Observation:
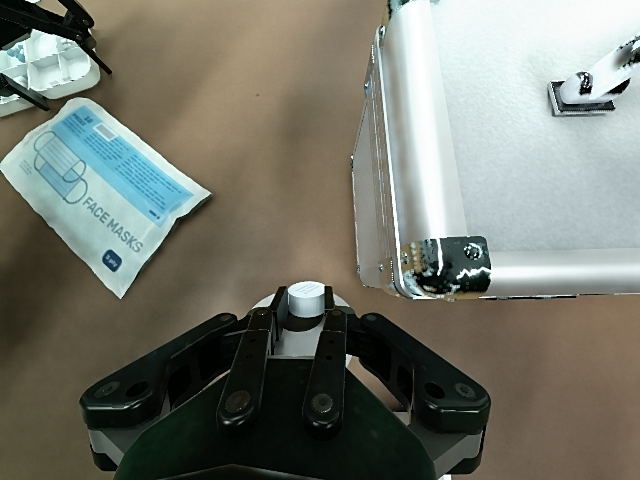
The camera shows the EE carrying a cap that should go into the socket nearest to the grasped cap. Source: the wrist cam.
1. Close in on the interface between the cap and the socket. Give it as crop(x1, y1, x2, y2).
crop(270, 250, 370, 350)
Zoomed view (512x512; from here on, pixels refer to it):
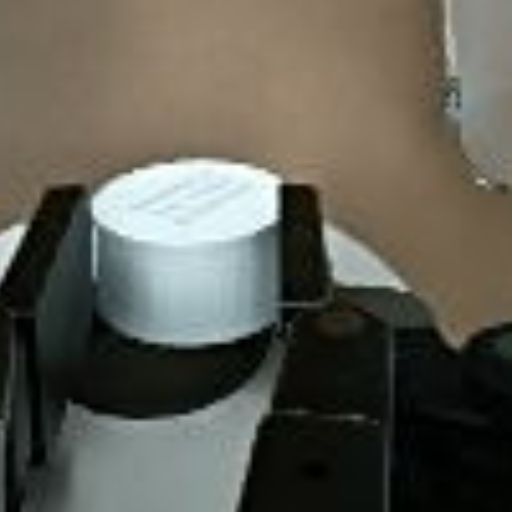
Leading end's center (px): (195, 292)
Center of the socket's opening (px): (154, 335)
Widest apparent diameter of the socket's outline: 210 px
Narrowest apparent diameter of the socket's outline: 135 px
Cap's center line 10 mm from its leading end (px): (193, 231)
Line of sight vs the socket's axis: 53 deg
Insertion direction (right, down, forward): [0.01, 0.95, 0.30]
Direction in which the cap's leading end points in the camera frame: [0.02, 0.99, 0.17]
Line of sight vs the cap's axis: 62 deg
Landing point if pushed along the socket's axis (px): (196, 342)
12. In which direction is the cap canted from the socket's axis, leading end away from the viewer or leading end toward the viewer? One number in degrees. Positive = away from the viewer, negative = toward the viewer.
-8
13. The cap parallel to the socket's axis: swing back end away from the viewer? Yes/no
No
